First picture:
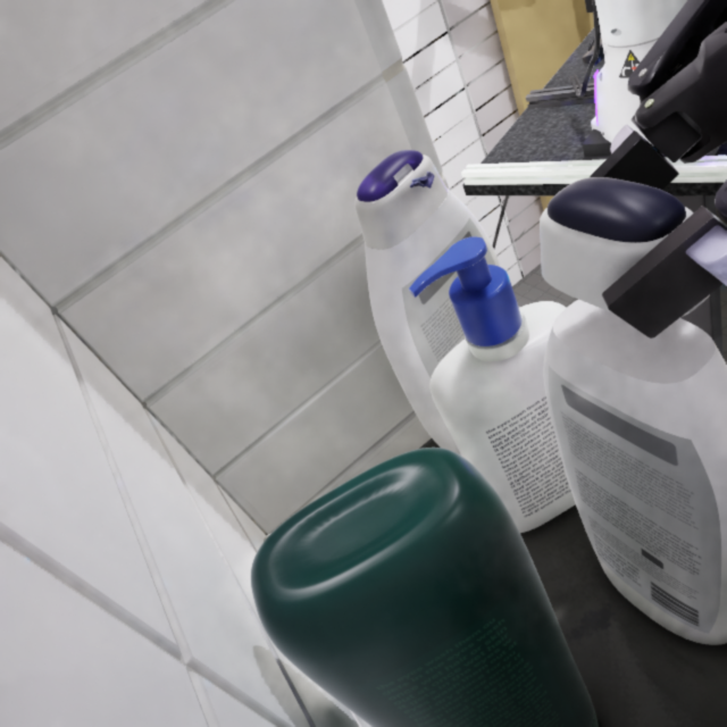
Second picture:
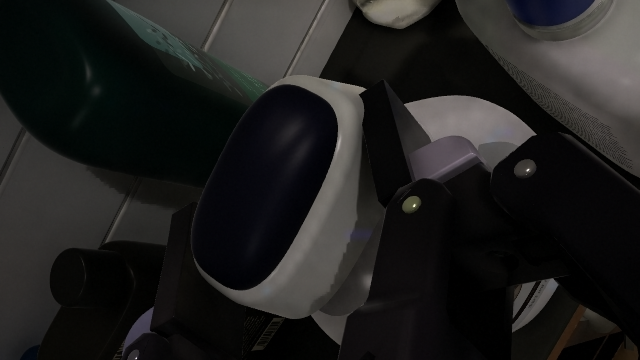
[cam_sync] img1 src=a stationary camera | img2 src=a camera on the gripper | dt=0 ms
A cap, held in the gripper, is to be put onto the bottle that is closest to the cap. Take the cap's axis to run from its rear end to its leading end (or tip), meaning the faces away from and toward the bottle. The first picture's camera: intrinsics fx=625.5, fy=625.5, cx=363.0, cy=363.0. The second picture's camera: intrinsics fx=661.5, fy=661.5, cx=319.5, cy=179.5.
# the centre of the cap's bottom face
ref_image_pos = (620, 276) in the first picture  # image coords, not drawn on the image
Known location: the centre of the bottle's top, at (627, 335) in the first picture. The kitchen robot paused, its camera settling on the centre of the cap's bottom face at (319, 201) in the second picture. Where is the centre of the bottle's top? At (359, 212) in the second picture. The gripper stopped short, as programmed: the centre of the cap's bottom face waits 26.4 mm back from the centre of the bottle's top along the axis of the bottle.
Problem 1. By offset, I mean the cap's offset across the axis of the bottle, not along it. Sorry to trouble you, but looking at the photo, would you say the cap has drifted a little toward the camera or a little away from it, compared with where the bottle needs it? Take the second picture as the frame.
toward

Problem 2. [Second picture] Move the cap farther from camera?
Yes

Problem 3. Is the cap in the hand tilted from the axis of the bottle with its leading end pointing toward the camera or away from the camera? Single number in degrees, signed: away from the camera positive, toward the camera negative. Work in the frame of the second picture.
2

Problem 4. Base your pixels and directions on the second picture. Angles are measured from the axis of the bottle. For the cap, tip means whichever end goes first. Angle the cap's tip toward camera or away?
toward
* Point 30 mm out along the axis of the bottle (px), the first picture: (616, 272)
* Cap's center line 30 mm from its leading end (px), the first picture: (610, 201)
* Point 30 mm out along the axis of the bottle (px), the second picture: (305, 197)
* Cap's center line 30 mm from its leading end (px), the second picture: (253, 184)
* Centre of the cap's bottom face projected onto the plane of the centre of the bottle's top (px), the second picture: (365, 214)
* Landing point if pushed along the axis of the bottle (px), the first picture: (629, 331)

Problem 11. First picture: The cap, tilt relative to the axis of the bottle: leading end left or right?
Left
